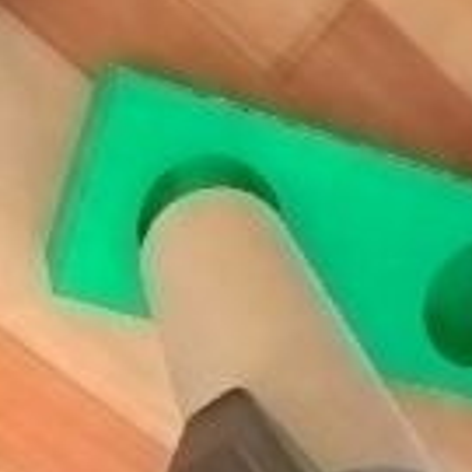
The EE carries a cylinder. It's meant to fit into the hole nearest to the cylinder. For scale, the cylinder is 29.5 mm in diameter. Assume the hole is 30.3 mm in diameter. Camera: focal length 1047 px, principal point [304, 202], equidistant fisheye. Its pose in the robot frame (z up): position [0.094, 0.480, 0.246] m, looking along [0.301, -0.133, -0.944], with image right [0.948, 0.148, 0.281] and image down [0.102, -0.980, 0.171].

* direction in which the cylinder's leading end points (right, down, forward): [-0.26, -0.37, 0.89]
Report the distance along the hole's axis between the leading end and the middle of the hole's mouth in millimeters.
Can't tell exactly from this far: probably 7 to 30 mm. A closer look would help.
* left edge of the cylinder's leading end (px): [139, 262]
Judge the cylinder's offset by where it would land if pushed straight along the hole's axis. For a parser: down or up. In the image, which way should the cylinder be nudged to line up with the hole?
up
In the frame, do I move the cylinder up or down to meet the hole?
up
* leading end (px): [215, 258]
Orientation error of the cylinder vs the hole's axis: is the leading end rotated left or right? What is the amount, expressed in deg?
1° right
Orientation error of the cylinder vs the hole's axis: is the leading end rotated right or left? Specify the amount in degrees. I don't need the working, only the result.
1° right
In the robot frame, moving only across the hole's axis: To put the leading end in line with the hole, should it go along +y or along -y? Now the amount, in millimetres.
3.9 mm +y
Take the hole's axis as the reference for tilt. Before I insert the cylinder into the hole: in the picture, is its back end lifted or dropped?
Dropped
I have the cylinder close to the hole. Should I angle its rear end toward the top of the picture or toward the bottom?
Top
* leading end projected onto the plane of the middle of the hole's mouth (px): [203, 246]
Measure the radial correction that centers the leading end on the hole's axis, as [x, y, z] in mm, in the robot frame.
[0.9, 3.9, 0.0]
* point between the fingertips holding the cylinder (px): [307, 445]
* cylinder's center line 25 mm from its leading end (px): [241, 318]
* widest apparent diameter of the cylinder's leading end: 151 px
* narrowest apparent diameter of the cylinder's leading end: 135 px
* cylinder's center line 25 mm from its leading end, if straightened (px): [244, 291]
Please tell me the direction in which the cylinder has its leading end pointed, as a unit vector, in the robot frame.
[-0.01, 0.20, -0.98]
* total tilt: 12°
